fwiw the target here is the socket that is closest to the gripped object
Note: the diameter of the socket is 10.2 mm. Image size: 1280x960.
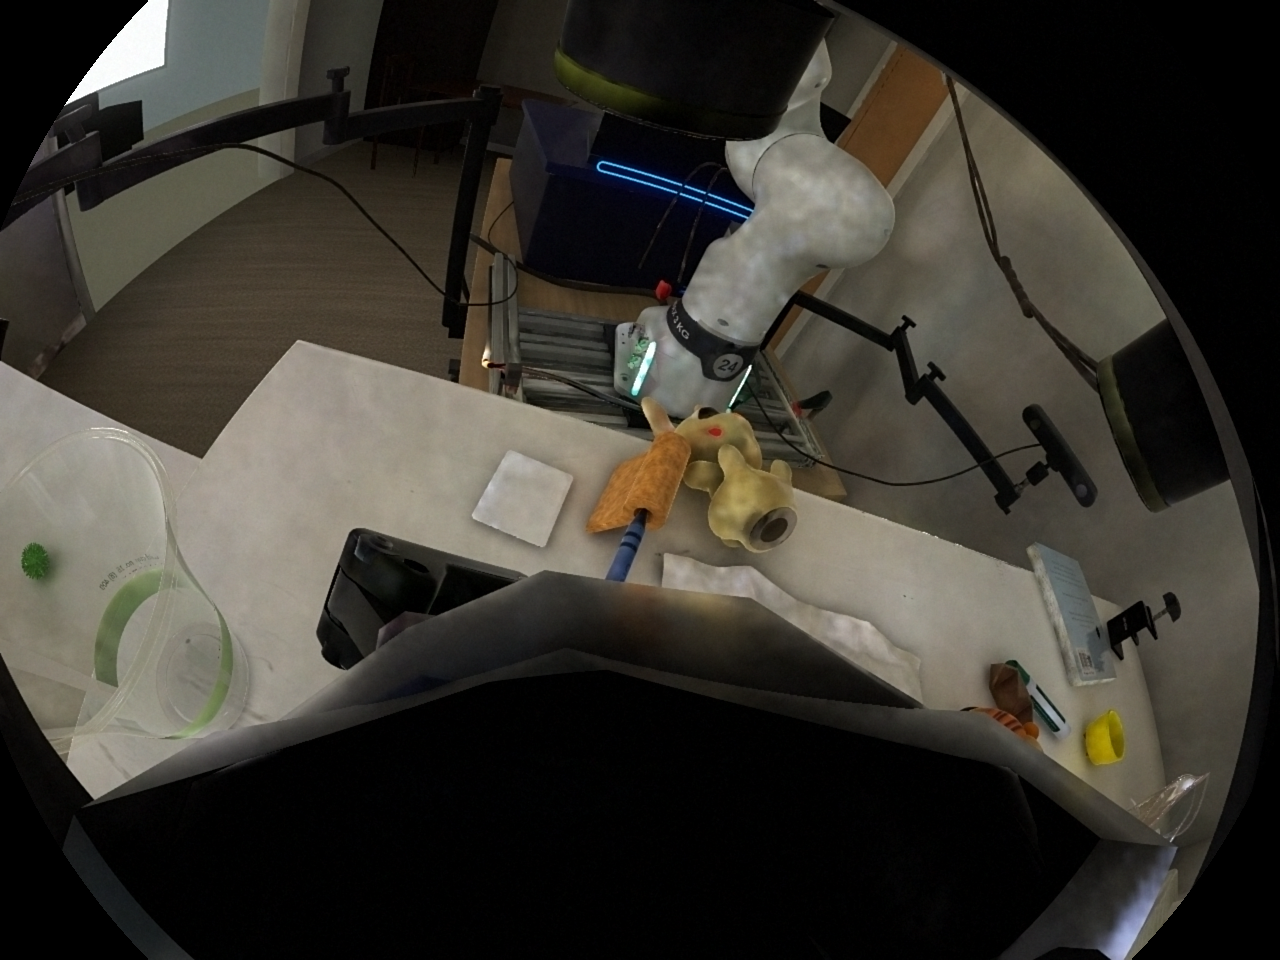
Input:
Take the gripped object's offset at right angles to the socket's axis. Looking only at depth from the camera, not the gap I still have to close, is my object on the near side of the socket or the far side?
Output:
It's on the near side.
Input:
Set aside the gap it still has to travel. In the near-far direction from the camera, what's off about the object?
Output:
It's too near the camera.
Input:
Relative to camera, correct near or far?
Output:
Far
